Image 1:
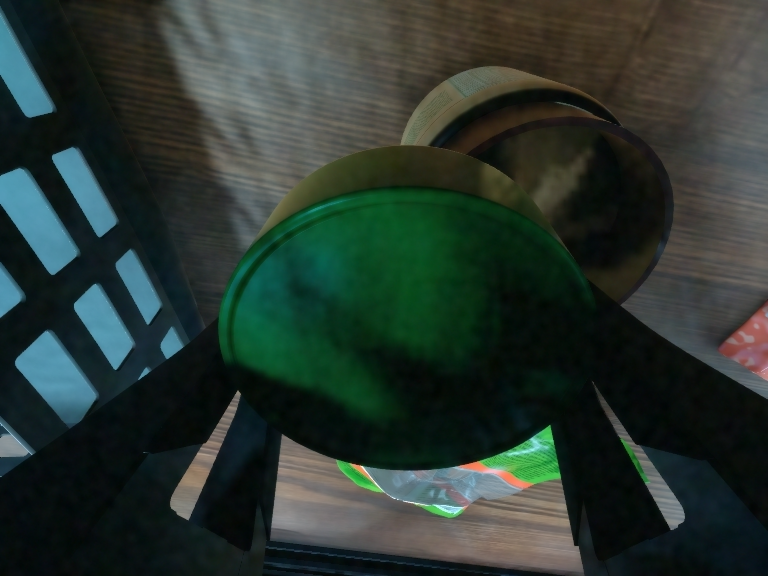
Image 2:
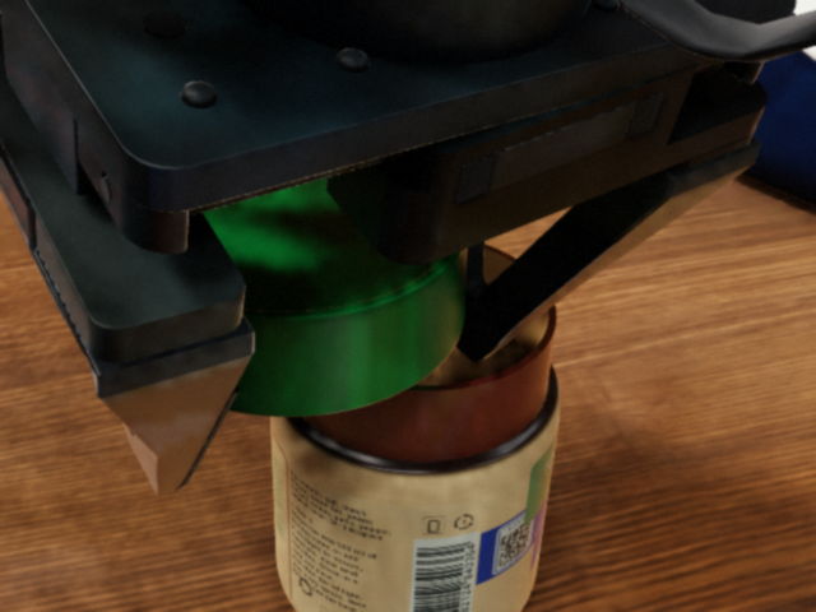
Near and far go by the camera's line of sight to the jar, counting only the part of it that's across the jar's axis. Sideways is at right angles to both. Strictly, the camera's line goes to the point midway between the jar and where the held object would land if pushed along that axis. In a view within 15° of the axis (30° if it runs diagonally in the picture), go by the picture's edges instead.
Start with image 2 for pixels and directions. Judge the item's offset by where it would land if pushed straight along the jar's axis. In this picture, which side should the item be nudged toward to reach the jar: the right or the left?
It should be nudged toward the right.
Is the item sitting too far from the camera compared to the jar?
No
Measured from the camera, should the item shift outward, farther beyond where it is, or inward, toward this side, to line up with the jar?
Outward
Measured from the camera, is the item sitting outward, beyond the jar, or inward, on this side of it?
Inward
